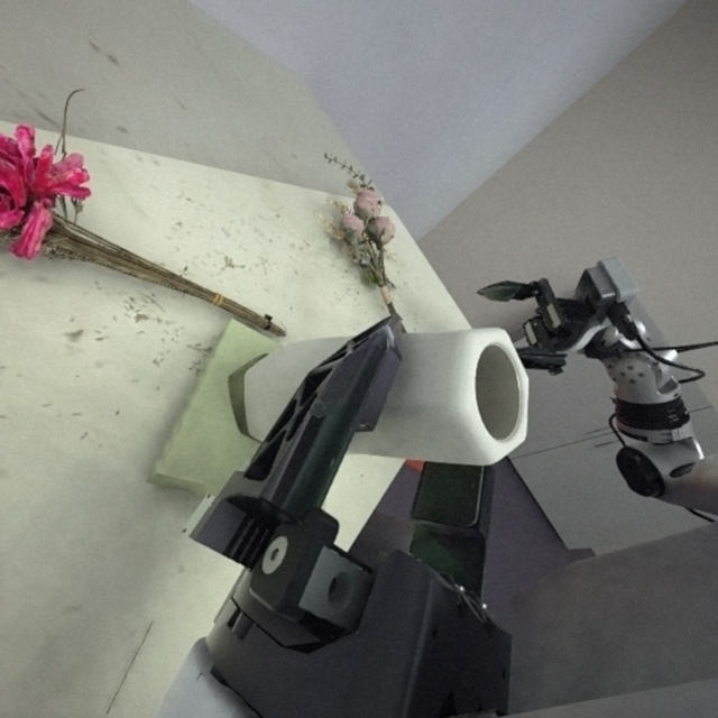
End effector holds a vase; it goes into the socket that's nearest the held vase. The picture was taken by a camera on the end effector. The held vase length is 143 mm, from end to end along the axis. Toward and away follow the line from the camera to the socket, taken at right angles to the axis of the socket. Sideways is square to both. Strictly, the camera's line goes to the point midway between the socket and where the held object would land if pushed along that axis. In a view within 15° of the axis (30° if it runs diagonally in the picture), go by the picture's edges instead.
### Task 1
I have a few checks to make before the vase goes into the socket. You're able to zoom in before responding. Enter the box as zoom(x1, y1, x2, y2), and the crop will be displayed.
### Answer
zoom(160, 170, 590, 600)
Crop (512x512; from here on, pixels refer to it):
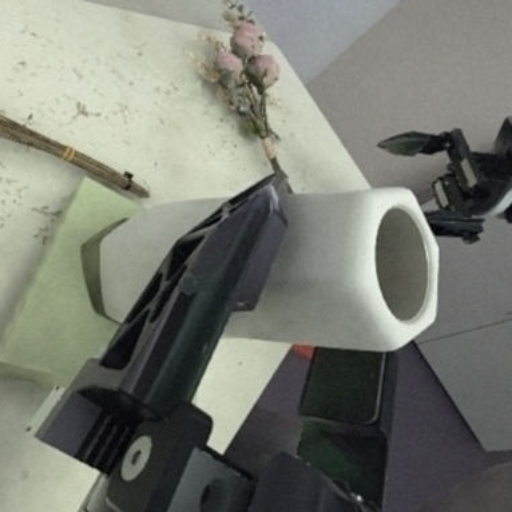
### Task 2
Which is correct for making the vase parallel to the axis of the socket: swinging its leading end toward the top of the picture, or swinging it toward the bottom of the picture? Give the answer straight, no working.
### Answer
Down
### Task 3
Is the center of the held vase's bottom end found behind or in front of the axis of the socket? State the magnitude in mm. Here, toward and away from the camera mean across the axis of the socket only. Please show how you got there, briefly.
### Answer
Leading end at [160, 270], socket at [140, 272]
Gap along the axis ≈ 19.8 mm
Pushed straight in, it lands at [142, 282]
Its miss has a component of 4.1 px toward the viewer
Scale that way ≈ 1.37 px/mm
Offset = 4.1 / 1.37 = 3.0 mm
Answer: In front, 3.0 mm
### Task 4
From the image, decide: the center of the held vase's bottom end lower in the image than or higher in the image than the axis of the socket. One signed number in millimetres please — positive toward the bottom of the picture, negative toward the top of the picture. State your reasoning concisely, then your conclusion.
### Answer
Leading end at [160, 270], socket at [140, 272]
Gap along the axis ≈ 19.8 mm
Pushed straight in, it lands at [142, 282]
Its miss has a component of 9.7 px toward the bottom of the picture
Scale that way ≈ 1.63 px/mm
Offset = 9.7 / 1.63 = 6.0 mm
Answer: +6.0
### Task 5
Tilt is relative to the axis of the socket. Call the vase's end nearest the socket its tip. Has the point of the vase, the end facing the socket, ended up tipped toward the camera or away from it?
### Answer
Away from it
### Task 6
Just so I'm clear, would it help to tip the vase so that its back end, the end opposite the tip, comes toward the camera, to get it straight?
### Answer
No
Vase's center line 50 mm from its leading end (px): [209, 269]
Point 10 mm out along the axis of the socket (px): [148, 266]
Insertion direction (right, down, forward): [-0.66, 0.46, 0.59]
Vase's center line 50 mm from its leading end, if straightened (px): [214, 231]
